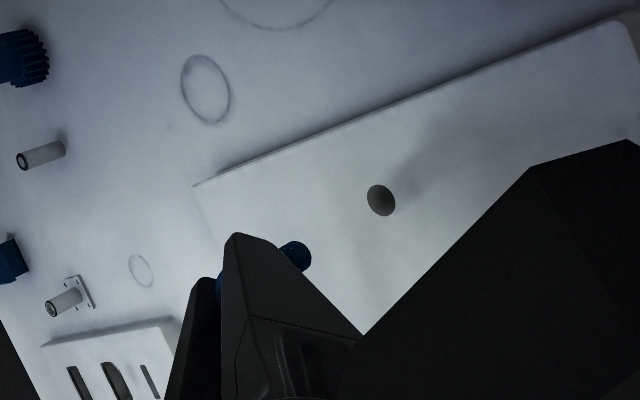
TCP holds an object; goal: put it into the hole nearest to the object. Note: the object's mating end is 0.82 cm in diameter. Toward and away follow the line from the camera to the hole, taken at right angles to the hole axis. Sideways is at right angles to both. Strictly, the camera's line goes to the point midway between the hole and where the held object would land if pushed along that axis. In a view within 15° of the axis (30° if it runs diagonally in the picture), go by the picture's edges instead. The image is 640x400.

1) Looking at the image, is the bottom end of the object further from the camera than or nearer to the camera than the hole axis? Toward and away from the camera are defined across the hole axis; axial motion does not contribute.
Further
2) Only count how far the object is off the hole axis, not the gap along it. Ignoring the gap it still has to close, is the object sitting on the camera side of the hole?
No
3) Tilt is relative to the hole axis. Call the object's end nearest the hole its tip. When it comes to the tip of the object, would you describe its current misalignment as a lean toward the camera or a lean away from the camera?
Away
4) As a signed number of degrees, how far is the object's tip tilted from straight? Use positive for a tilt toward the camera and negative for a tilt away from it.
-14.3°
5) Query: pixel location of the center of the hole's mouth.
(380,200)
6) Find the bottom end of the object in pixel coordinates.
(297,255)
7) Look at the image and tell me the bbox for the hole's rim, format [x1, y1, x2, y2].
[366, 185, 394, 216]
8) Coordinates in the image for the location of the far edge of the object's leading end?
(286,263)
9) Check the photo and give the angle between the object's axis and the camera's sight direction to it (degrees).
33.8
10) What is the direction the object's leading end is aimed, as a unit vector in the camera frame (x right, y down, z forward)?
[0.44, -0.23, 0.87]
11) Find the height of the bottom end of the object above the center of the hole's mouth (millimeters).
27.7
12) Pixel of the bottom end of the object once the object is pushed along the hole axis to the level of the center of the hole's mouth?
(358,215)
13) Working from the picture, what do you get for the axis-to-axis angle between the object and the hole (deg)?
14.3
